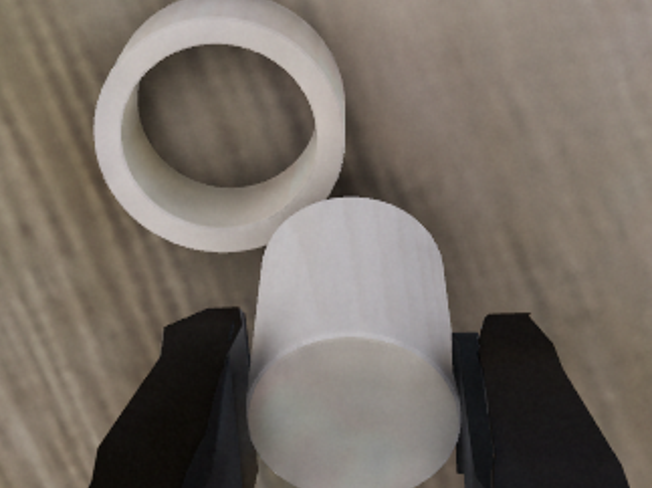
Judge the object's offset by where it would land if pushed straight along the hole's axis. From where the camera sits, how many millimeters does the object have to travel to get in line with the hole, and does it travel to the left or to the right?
23.7 mm, to the left

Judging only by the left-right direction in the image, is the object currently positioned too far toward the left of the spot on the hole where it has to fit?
No

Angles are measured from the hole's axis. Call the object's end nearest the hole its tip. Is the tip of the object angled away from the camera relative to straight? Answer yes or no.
no

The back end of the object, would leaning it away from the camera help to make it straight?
No

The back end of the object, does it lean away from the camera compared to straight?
Yes

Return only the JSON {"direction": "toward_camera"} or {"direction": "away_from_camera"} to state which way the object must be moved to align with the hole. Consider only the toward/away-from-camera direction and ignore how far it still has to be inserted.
{"direction": "toward_camera"}

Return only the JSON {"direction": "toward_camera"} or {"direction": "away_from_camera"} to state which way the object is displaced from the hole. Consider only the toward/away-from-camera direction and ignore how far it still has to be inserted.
{"direction": "away_from_camera"}
